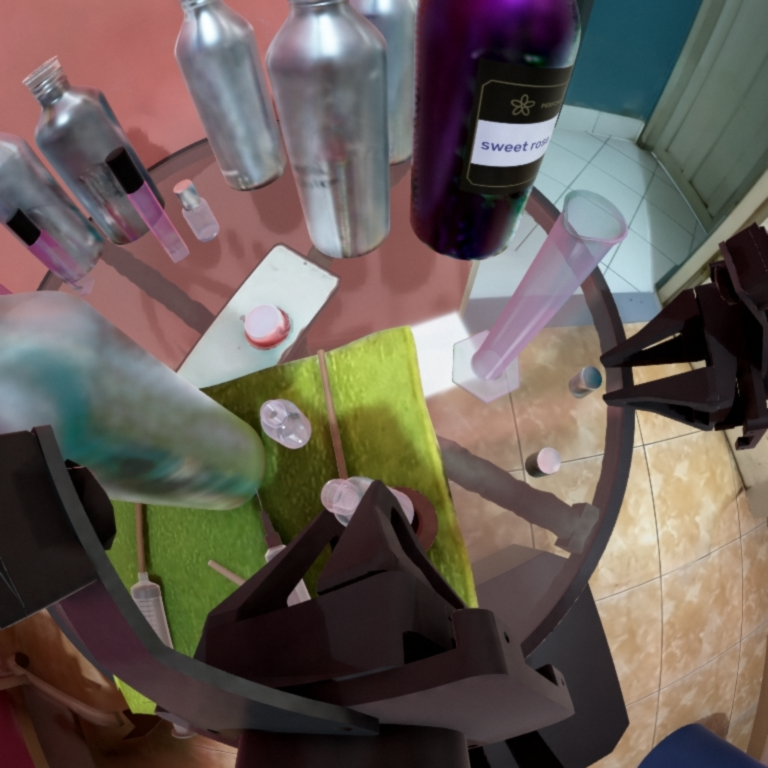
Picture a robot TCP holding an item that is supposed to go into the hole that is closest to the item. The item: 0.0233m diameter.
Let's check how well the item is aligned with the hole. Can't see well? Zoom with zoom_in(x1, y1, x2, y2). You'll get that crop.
zoom_in(310, 420, 490, 600)
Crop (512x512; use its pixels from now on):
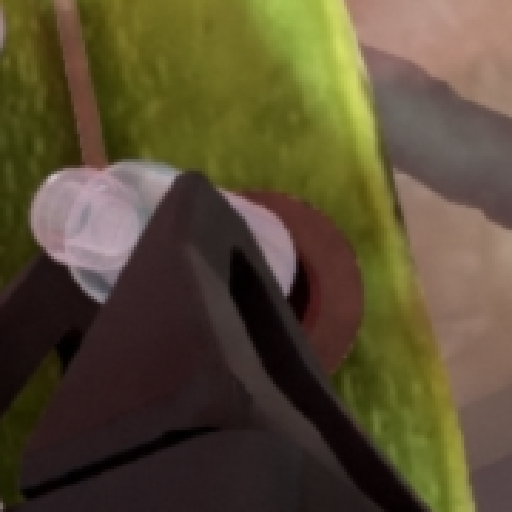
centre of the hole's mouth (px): (253, 298)
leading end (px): (239, 268)
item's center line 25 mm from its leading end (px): (166, 245)
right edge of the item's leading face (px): (298, 263)
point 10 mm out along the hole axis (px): (254, 300)
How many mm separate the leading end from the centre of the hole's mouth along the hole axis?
Can't tell exactly from nearly end-on: about 0 to 11 mm. A side view would help.
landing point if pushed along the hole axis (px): (239, 268)
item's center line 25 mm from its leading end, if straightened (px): (241, 270)
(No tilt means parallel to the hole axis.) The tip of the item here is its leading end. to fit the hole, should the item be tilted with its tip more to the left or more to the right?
left
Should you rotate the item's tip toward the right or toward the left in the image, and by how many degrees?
Toward the left, 27°
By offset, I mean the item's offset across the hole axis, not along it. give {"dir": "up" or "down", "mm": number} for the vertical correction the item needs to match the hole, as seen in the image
{"dir": "down", "mm": 5.6}
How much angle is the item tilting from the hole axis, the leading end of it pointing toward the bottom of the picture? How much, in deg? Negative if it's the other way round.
9
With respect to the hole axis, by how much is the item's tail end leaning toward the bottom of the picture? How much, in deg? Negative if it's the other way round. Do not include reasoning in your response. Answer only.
-9
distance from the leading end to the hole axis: 6.1 mm
